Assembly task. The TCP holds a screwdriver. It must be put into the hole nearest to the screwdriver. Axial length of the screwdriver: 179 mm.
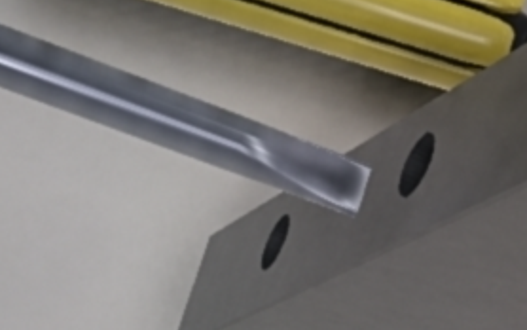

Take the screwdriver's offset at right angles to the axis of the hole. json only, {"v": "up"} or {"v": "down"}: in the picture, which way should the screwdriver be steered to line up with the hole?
{"v": "up"}
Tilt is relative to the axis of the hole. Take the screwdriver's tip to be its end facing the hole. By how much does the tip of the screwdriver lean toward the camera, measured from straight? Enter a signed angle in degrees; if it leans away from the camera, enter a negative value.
6°
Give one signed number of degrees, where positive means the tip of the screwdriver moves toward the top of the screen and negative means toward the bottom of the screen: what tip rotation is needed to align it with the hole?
-3
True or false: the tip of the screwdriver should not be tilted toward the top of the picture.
True
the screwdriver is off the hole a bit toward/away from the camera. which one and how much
toward, 3.7 mm
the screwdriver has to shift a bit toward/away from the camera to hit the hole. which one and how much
away, 3.7 mm
